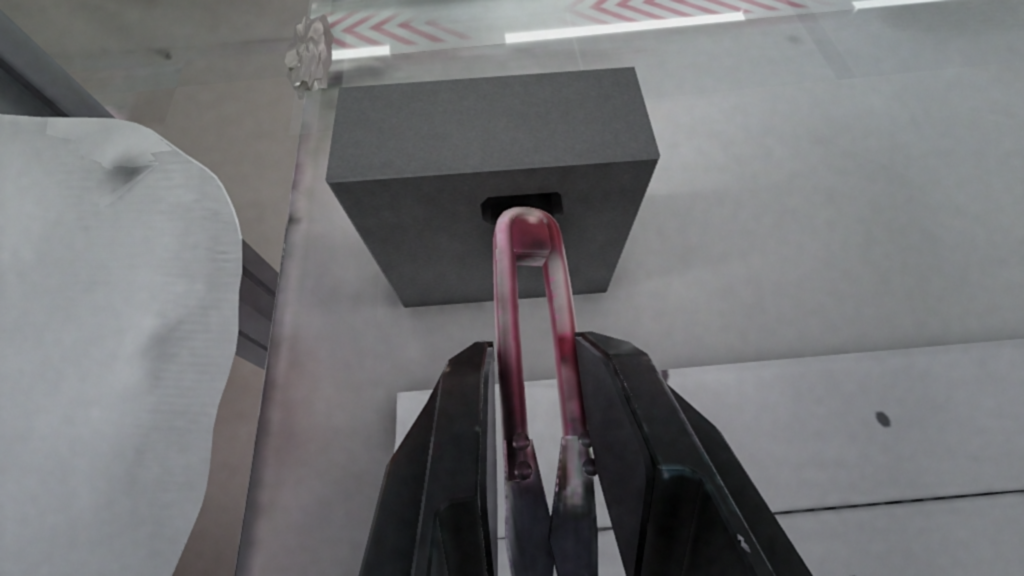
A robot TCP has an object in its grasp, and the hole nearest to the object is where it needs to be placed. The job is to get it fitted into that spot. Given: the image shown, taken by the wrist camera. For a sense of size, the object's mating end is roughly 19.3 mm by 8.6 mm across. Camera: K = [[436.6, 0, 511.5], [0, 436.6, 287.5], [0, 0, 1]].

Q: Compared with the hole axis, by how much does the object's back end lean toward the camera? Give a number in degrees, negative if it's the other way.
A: 1
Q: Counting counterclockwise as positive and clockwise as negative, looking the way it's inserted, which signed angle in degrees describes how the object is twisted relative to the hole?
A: -13°
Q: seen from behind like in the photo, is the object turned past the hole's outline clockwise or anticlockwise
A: clockwise
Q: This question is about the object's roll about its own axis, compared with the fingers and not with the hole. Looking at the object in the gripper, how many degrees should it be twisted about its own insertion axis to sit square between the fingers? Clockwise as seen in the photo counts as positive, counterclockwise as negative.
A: -14°
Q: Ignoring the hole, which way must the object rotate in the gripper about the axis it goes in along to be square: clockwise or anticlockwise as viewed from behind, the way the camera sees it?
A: anticlockwise
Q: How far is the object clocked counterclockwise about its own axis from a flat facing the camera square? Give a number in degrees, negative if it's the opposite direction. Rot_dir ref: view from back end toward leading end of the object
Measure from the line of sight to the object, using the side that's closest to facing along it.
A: -17
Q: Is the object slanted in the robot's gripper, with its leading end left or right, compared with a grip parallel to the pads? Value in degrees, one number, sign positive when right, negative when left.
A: 0
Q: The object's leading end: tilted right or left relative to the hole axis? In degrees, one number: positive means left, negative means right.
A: -1
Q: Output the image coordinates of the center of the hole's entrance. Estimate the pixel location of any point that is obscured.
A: (522, 209)
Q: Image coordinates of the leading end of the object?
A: (525, 212)
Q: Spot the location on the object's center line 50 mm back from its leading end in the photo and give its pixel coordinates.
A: (540, 383)
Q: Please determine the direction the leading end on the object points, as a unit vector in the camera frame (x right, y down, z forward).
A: [-0.06, -0.89, 0.46]
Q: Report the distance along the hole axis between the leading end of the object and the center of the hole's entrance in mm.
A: 1.2 mm
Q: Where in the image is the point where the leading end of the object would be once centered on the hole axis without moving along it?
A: (523, 212)
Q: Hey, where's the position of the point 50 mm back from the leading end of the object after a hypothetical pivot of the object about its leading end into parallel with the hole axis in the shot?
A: (543, 384)
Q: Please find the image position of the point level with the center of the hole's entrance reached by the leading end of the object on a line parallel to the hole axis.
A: (525, 208)
